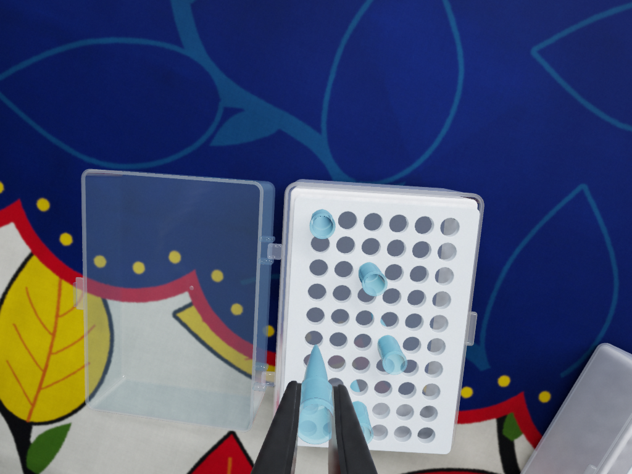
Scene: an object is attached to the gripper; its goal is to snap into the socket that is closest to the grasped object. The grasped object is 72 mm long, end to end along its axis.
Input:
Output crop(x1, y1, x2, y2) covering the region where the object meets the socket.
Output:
crop(230, 260, 380, 410)
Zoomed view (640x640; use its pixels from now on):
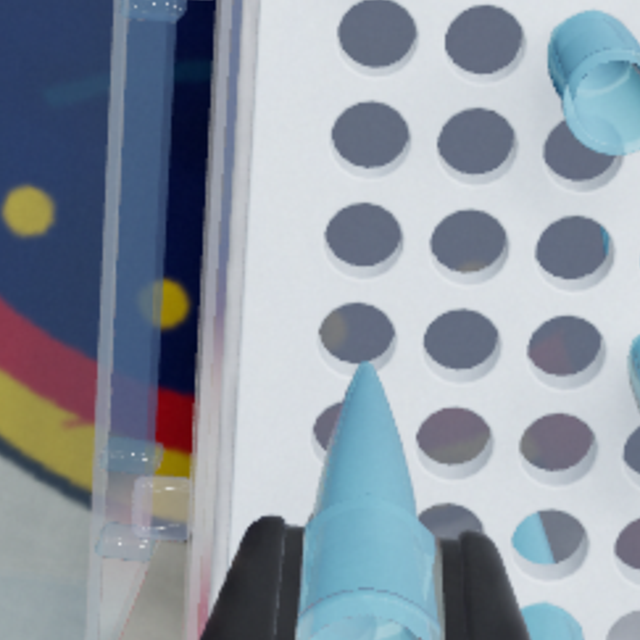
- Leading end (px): (365,370)
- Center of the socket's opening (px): (363,241)
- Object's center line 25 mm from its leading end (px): (365,448)
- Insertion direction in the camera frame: [0.00, -0.17, 0.98]
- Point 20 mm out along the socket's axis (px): (363,315)
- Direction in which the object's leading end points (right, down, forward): [0.00, 0.00, 1.00]
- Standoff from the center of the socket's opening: 32.6 mm
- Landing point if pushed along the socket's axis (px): (365,241)
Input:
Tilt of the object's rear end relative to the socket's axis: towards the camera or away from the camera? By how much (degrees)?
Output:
10° towards
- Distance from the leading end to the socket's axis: 0.2 mm
